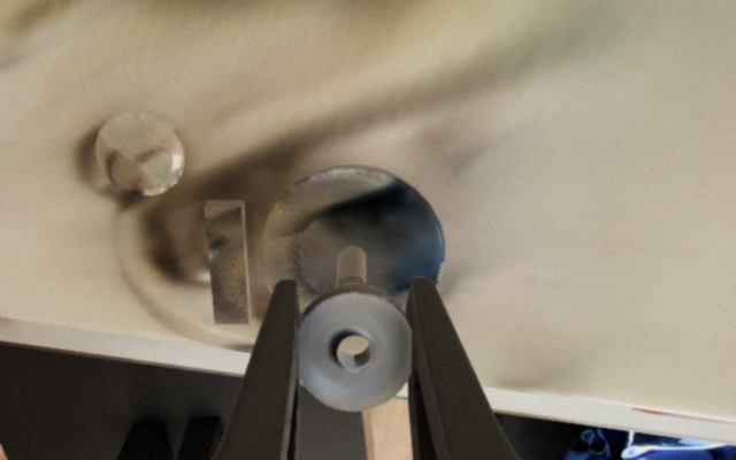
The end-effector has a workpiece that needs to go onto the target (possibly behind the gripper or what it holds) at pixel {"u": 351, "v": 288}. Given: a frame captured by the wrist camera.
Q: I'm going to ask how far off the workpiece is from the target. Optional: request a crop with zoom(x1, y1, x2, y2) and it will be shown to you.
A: zoom(230, 220, 420, 410)
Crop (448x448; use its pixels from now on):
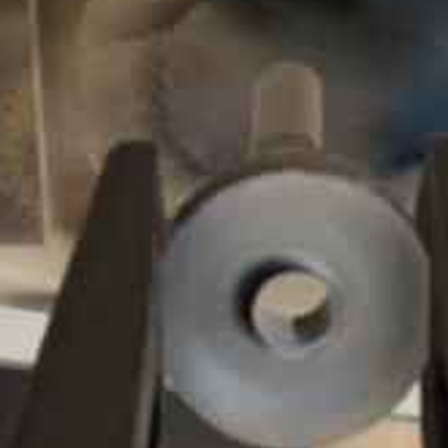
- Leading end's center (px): (291, 279)
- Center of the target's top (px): (285, 162)
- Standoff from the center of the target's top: 4 mm
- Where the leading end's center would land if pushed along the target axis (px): (291, 248)
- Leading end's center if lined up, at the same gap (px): (285, 191)
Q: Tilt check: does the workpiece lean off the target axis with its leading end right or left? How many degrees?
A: 2.3 degrees left
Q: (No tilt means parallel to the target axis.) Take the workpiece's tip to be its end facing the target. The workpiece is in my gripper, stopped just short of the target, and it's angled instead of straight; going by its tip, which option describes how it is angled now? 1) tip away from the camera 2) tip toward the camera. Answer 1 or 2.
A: 1
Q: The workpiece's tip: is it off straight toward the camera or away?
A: Away, by 18.3°.
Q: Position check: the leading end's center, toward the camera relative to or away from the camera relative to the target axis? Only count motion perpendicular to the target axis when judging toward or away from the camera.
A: Away
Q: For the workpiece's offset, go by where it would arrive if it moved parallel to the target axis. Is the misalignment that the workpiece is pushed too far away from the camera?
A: Yes
